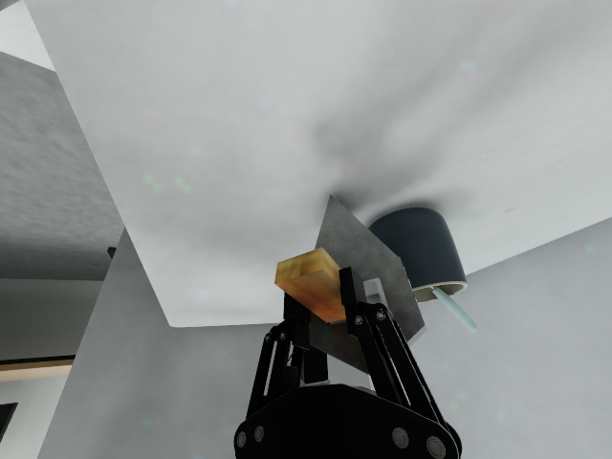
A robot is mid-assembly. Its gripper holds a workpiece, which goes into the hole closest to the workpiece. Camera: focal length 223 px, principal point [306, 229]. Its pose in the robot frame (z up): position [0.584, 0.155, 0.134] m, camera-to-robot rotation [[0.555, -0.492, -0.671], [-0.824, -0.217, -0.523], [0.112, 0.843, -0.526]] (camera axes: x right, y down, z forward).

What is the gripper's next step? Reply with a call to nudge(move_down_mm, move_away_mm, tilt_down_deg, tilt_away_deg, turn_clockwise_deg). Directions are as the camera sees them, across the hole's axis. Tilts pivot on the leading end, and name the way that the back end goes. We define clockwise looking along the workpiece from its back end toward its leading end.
nudge(-7.4, -2.2, 9, -12, -2)
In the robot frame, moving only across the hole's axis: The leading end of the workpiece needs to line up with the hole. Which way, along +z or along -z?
-z
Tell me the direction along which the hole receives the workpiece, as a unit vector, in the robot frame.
[-0.48, -0.88, 0.00]
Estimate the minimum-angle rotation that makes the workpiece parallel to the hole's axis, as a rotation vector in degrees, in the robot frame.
[12, -7, -4]
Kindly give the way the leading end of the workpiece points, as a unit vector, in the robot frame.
[-0.41, -0.88, 0.24]
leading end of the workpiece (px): [345, 309]
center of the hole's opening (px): [354, 301]
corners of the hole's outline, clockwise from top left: [328, 292], [375, 281], [384, 310], [333, 321]
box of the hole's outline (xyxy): [328, 281, 384, 321]
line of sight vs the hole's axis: 19°
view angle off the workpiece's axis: 32°
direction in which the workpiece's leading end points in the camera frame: [0.53, 0.60, 0.61]
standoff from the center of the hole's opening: 3 mm
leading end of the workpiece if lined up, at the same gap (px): [352, 300]
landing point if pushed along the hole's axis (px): [347, 309]
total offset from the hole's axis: 8 mm
